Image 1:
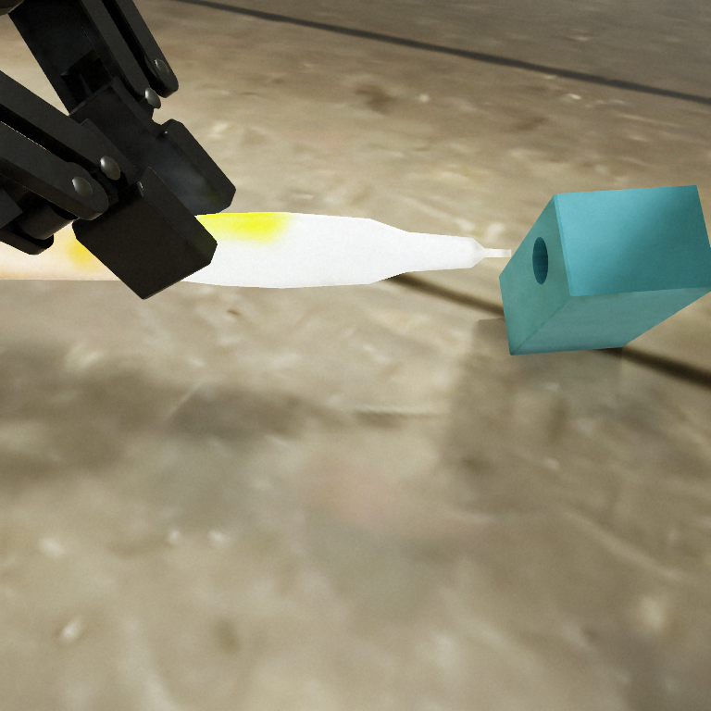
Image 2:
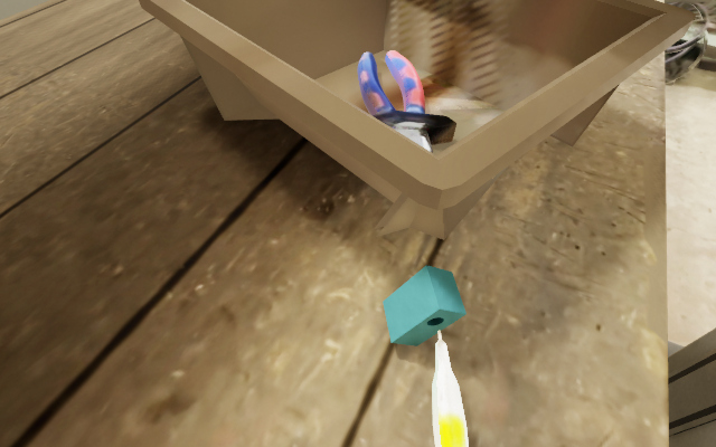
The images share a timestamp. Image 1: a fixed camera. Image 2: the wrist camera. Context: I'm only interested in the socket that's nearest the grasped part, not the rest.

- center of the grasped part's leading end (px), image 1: (510, 253)
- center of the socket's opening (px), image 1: (540, 260)
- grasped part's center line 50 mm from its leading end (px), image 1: (265, 250)
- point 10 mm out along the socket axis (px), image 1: (492, 264)
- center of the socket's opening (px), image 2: (435, 321)
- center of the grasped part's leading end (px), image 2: (439, 330)
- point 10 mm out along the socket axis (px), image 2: (440, 338)
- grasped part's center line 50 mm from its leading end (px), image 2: (450, 432)
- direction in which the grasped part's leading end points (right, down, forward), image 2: [0.02, -0.78, 0.62]
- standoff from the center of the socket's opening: 6.4 mm
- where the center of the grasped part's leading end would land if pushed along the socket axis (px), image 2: (436, 319)
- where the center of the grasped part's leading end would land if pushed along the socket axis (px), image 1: (542, 251)

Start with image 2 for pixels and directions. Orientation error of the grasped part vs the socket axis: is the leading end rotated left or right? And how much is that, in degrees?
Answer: right, 9°

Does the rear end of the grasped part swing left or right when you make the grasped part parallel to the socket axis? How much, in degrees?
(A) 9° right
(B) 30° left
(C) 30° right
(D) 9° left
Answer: A

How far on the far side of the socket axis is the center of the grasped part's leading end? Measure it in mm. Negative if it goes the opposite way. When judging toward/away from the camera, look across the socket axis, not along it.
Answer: -2.3

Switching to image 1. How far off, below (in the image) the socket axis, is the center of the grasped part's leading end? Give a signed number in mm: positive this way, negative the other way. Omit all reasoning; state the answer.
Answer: -1.9

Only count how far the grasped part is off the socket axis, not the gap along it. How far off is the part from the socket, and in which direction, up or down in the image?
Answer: 1.9 mm up
